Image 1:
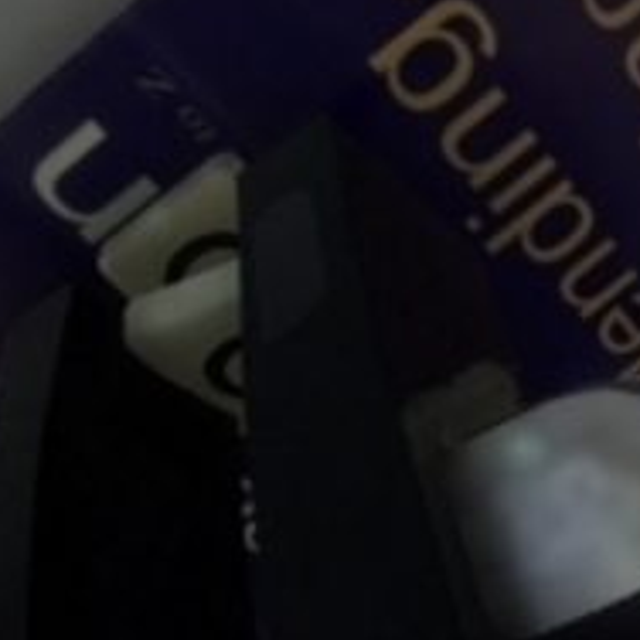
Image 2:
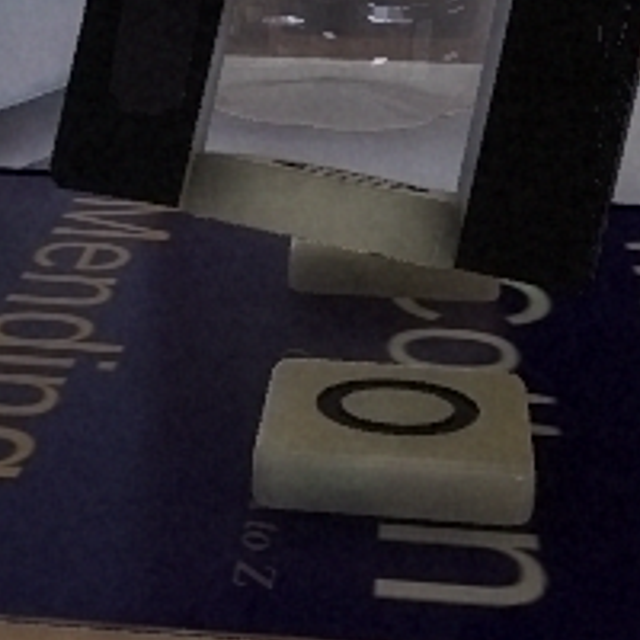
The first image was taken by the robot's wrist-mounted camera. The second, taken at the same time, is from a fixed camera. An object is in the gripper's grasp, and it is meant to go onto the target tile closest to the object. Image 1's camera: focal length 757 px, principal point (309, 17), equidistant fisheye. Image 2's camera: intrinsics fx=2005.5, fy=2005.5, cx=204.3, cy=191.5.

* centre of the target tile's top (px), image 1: (218, 277)
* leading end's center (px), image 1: (267, 327)
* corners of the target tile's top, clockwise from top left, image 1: (89, 267), (226, 159), (347, 282), (213, 376)
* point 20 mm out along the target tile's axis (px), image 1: (218, 402)
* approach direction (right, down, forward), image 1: [-0.10, -0.21, 0.97]
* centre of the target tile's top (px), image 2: (396, 406)
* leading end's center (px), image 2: (339, 236)
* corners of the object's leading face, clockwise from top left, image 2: (171, 211), (248, 207), (492, 259), (445, 270)
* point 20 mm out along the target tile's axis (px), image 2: (412, 137)
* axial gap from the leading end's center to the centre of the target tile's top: 12 mm
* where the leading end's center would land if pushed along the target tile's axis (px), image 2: (331, 395)
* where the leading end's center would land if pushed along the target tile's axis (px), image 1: (261, 260)
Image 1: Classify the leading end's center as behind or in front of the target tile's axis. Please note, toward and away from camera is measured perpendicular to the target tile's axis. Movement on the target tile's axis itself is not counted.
in front
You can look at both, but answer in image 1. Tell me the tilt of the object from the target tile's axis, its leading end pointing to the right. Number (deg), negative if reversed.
-2
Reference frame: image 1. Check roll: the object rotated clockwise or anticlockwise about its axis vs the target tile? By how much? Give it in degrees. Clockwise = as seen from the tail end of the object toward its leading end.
clockwise, 12°
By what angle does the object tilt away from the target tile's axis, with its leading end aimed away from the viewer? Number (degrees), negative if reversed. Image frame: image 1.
-15
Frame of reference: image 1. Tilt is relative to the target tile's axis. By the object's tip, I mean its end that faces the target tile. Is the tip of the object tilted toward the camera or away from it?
toward
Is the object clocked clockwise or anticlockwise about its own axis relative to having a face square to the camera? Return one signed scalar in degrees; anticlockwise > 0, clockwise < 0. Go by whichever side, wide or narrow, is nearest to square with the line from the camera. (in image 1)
23
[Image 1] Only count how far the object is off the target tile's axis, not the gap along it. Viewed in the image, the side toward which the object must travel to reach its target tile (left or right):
Left
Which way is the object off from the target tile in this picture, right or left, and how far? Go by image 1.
Right, 5 mm
